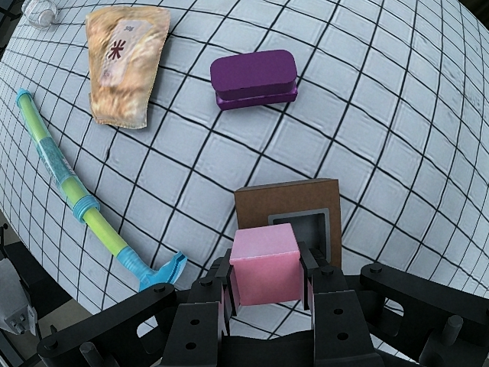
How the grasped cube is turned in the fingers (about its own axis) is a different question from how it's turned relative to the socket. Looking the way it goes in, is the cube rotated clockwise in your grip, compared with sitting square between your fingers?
No
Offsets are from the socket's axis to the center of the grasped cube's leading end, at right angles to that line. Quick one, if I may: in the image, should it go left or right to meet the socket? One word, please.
right
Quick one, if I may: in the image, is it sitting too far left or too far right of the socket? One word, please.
left
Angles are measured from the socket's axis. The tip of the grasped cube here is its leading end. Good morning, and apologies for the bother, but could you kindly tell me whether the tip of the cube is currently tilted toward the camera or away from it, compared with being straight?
Toward
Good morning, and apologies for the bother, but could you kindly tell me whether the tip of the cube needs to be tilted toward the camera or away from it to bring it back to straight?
Away
